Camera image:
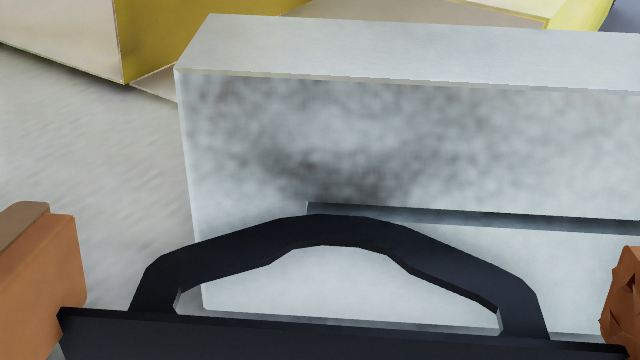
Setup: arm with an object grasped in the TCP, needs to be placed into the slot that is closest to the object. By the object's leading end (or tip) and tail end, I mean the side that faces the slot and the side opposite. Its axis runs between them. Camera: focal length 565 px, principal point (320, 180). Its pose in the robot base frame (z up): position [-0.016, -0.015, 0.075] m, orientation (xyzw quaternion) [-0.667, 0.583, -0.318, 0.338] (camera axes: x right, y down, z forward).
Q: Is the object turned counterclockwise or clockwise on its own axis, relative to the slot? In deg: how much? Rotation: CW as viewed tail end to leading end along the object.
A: 0°
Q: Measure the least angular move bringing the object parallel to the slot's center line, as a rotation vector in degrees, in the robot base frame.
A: [0, 2, 0]
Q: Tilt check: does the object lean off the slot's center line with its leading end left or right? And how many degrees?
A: right, 1°
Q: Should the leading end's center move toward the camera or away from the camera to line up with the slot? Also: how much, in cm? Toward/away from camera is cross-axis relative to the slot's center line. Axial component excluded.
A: away, 0.41 cm
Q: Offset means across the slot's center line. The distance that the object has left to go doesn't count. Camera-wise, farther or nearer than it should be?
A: Nearer
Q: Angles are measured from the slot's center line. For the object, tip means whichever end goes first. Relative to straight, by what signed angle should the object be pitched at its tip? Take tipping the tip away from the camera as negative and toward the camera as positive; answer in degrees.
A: -2°
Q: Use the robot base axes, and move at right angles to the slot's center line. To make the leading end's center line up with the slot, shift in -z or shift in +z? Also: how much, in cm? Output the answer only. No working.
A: +z, 0.03 cm
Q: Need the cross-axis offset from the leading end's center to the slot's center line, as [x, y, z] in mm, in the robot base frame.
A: [1.3, -20.4, 0.3]
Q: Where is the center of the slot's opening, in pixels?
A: (479, 219)
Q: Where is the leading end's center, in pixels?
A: (341, 218)
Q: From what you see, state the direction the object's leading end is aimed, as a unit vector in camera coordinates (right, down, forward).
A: [0.07, -0.60, 0.80]
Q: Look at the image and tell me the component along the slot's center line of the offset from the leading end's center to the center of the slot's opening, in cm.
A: 0.15 cm
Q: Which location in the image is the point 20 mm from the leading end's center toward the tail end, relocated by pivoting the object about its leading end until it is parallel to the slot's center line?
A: (337, 324)
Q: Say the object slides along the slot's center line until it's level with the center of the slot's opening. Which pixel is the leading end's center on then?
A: (341, 212)
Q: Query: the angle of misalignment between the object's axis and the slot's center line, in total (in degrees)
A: 2°
